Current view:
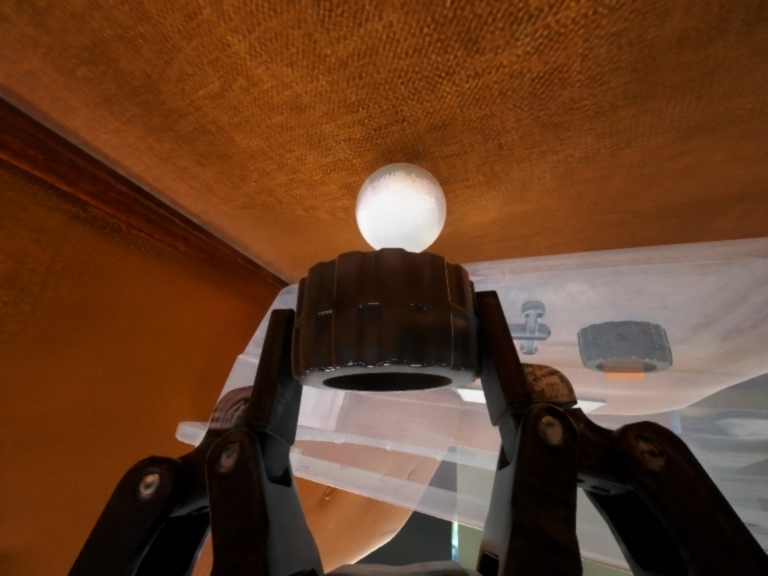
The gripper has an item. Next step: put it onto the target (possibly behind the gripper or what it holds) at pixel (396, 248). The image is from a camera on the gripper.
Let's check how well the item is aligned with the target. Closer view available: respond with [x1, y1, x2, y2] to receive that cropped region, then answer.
[250, 190, 540, 480]
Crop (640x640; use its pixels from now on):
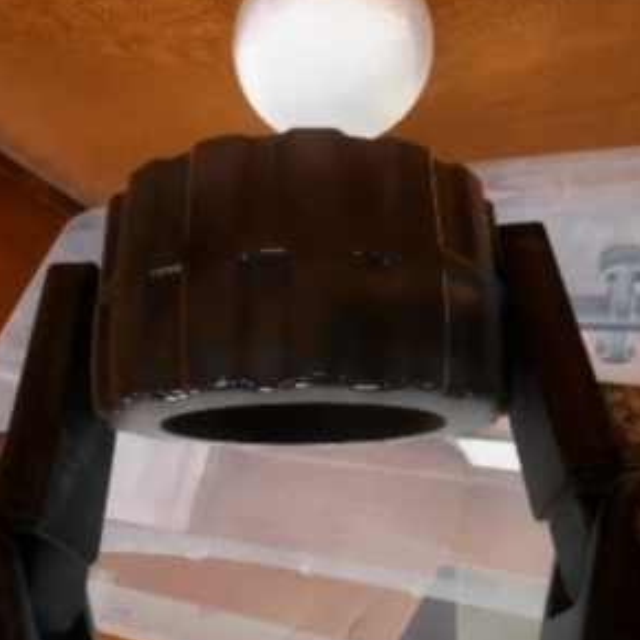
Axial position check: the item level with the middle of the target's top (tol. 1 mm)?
no
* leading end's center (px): x=300, y=227
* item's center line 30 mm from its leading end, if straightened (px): x=280, y=414
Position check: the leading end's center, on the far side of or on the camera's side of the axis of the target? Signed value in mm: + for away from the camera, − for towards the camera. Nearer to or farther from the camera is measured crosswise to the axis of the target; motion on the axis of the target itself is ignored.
+2.8
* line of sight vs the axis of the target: 56.3 degrees
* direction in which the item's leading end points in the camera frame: [-0.01, -0.90, 0.44]
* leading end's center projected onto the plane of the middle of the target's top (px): x=309, y=136
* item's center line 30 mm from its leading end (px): x=303, y=415
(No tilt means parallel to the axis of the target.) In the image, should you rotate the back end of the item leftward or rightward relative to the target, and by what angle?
Leftward, 6.1°
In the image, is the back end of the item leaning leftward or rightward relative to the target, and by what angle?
Rightward, 6.1°
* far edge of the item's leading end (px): x=295, y=289
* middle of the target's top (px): x=324, y=129
